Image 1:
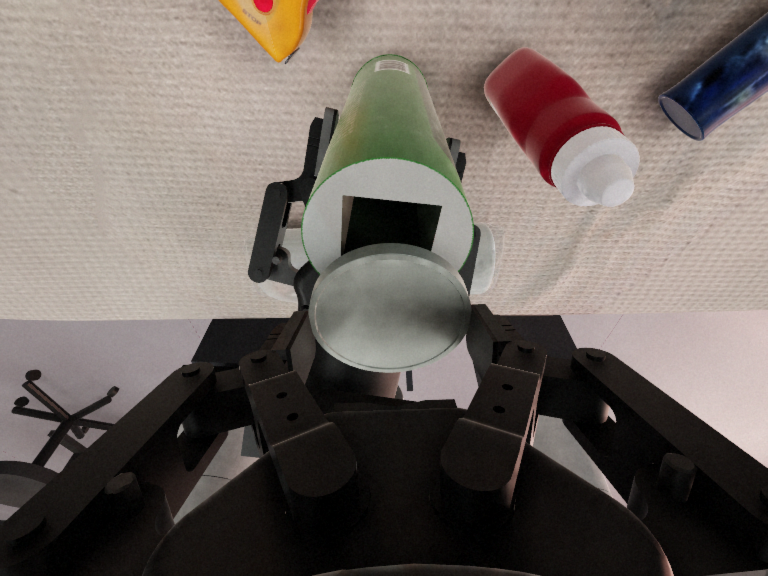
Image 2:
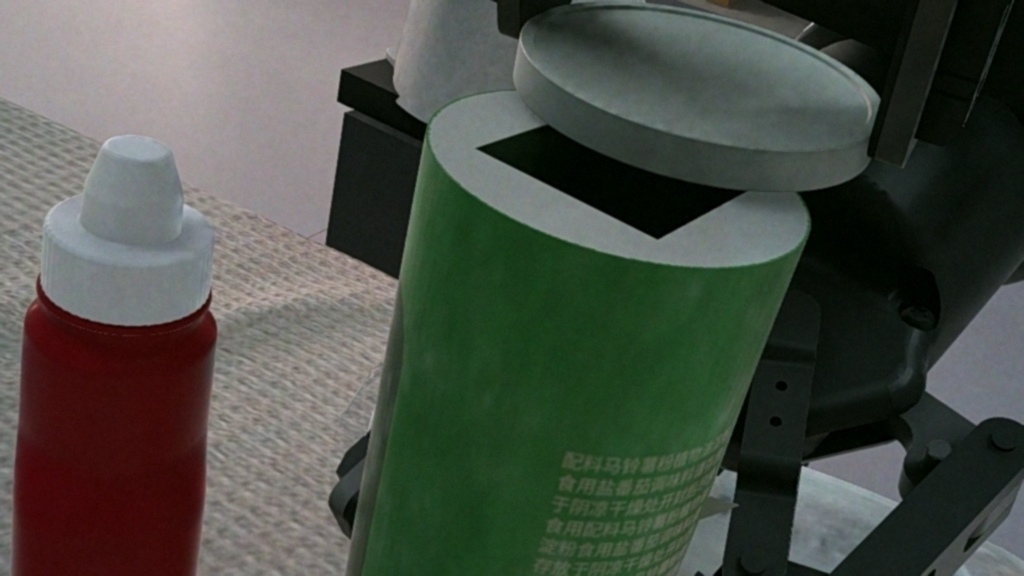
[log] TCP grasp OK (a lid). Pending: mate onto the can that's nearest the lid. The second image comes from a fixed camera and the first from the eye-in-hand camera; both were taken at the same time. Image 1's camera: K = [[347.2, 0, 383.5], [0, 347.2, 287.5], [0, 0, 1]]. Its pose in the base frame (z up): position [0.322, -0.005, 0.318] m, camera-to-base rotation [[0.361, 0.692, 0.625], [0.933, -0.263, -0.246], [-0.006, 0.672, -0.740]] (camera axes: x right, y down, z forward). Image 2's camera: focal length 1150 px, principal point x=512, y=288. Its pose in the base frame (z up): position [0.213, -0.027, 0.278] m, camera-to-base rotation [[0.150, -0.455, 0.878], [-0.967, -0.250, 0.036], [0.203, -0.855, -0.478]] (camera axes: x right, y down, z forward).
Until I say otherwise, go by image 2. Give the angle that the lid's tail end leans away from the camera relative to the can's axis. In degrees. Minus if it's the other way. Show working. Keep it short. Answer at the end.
Leading end at x=691, y=105
10 mm back along its center line: x=704, y=56
If it were straight, that would be at x=706, y=55
The difference has a component of 0.8 px towards the camera
At about 1.45 px/mm, that's 0.8 / 1.45 = 0.6 mm
Its tail end leans asin(0.6 / 10) = 3° that way, so its leading end points away from the camera
=> -3
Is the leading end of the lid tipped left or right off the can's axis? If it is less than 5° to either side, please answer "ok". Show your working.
Leading end at x=691, y=105
10 mm back along its center line: x=704, y=56
If it were straight, that would be at x=706, y=55
The difference has a component of 1.6 px left
At about 5.39 px/mm, that's 1.6 / 5.39 = 0.3 mm
Its tail end leans asin(0.3 / 10) = 2° that way, so its leading end points right
=> ok
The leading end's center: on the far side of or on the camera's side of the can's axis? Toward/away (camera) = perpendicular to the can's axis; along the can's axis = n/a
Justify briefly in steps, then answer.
Image 2: leading end at x=691, y=105, can at x=620, y=165
Image 1: leading end at x=389, y=309, can at x=387, y=242
Let g be the gap along the axis, d the offset away from image 2's camera, and s the offset to the right in image 2
s ≈ 9.2 mm
In image 2 it looks 14.5 mm out along the axis: 0.93 g + 0.36 d - 0.01 s = 14.5
In image 1 it looks 29.5 mm out along the axis: 0.57 g + 0.78 d + 0.25 s = 29.5
Solving: g = 3.1 mm, d = 32.6 mm
=> Far side
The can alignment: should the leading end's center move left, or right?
Left
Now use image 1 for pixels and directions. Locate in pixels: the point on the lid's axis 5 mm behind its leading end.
x=389, y=317
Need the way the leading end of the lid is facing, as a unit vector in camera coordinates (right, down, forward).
[0.00, -0.63, 0.78]
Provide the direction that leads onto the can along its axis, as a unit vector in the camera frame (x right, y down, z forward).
[0.01, -0.67, 0.74]
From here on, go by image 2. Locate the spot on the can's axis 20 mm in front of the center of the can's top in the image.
x=651, y=52
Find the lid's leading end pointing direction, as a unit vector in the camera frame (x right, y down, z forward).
[-0.16, 0.84, 0.52]
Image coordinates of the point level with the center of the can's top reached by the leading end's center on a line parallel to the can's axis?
x=687, y=119
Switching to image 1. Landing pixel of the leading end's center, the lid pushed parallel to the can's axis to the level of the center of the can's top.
x=389, y=304
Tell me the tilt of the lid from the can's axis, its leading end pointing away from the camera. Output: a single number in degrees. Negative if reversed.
4
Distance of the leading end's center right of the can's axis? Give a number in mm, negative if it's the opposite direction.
0.8
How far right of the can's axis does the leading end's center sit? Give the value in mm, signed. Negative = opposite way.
0.8
